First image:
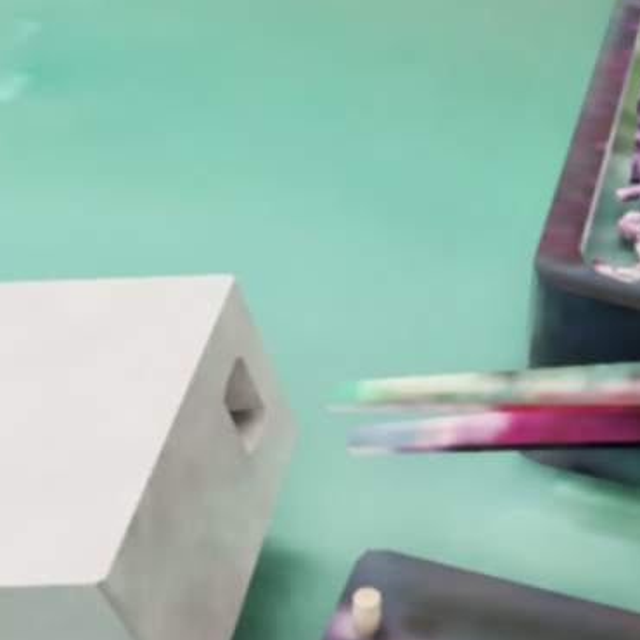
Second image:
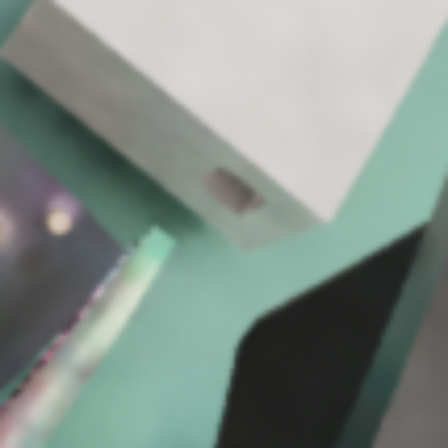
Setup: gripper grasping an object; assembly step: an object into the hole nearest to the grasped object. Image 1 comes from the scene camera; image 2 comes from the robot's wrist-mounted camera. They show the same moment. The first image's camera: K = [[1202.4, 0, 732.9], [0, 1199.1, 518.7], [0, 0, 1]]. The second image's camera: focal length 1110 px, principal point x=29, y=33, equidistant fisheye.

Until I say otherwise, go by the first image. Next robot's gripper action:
Twist the object 5° clockwise, as seen from its rear end. Move the object 1.9 mm toward the top of the picture and 4.9 mm to the far side. Then slide it straight in.
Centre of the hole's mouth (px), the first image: x=245, y=405
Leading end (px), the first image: x=339, y=419
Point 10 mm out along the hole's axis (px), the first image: x=334, y=402
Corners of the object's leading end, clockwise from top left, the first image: x=330, y=382, x=353, y=433, x=348, y=455, x=324, y=404
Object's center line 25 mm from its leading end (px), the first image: x=570, y=407
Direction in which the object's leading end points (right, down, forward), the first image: [-1.00, 0.05, 0.03]
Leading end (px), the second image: x=155, y=241
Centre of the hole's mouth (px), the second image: x=231, y=192
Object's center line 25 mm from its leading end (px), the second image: x=36, y=409
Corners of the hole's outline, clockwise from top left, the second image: x=194, y=181, x=224, y=165, x=270, y=203, x=238, y=217
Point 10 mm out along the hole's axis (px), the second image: x=189, y=254
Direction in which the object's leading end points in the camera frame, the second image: [0.57, -0.70, 0.42]
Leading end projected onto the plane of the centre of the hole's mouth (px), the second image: x=207, y=165
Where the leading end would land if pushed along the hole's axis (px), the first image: x=227, y=423
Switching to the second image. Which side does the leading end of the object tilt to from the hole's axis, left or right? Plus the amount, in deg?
Left, 1°
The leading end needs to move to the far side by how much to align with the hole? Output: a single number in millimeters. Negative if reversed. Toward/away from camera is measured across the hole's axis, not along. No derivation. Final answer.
2.9
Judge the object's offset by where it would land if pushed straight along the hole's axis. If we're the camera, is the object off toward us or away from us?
toward us
